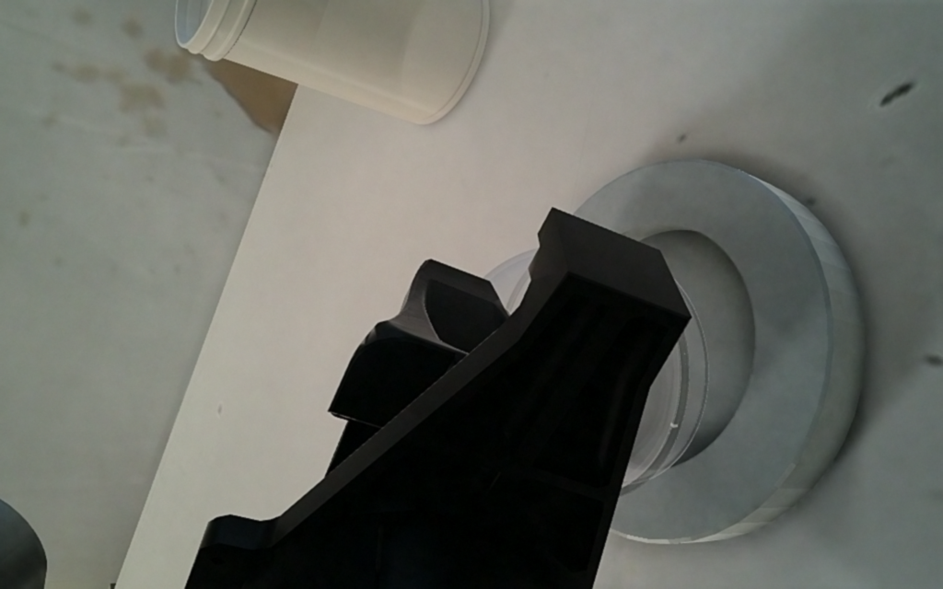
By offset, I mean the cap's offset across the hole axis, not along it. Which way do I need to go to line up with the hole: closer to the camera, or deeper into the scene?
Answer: Closer to the camera.
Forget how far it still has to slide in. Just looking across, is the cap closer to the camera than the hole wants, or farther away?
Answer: farther away
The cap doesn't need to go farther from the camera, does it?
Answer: No, it doesn't.
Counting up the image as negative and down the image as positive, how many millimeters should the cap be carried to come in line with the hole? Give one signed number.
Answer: -9.7 mm
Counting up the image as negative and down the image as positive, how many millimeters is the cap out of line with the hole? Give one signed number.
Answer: +9.7 mm
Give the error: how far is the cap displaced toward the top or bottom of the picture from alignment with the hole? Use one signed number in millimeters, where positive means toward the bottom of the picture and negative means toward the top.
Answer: +9.7 mm
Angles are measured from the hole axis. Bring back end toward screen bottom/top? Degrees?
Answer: Toward screen top, 6°
